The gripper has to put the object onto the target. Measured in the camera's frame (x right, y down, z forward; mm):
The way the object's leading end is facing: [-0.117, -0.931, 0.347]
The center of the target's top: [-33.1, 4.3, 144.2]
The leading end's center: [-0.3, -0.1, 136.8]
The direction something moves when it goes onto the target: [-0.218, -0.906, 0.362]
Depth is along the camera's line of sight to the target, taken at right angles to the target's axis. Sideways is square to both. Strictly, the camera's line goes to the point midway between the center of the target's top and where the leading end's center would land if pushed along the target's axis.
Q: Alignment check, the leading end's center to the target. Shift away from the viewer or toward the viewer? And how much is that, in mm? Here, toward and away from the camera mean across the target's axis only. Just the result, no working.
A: 9.8 mm away
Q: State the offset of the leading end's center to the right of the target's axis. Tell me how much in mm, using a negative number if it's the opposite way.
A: 32.0
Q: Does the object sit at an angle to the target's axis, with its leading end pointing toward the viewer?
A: Yes
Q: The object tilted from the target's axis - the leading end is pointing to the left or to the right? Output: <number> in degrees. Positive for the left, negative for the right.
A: -6
